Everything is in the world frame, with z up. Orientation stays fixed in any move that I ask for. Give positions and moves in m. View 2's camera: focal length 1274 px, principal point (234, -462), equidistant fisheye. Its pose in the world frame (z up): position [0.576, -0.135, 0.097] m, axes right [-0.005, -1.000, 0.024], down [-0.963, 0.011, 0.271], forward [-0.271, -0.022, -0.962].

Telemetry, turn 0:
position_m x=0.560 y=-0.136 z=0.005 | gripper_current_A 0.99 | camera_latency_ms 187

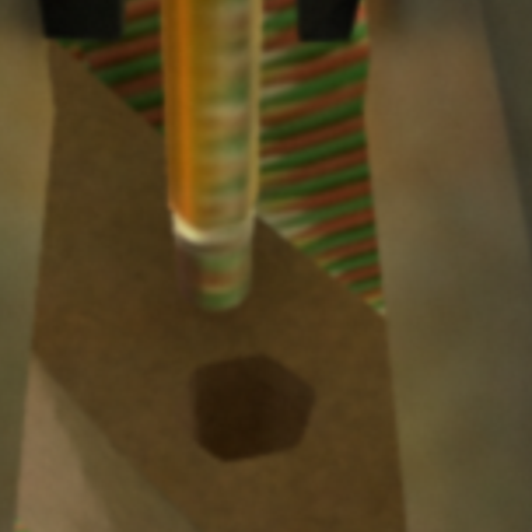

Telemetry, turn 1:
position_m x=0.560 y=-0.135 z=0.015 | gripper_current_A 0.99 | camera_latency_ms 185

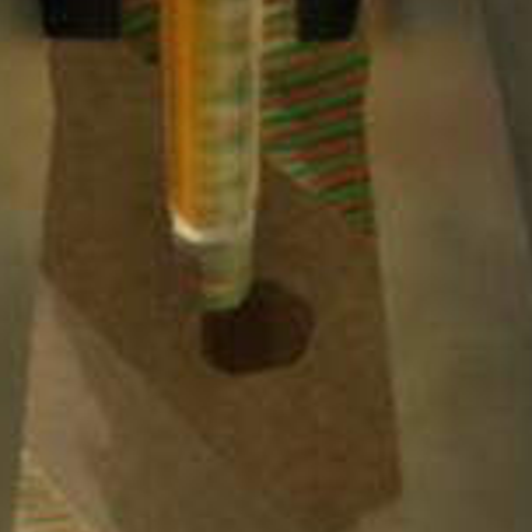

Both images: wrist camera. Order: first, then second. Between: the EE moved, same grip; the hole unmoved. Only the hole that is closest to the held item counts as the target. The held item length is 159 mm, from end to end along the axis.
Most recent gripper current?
0.99 A
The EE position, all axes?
x=0.560 y=-0.135 z=0.015
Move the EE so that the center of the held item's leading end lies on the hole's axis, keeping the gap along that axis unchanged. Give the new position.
x=0.560 y=-0.138 z=0.015
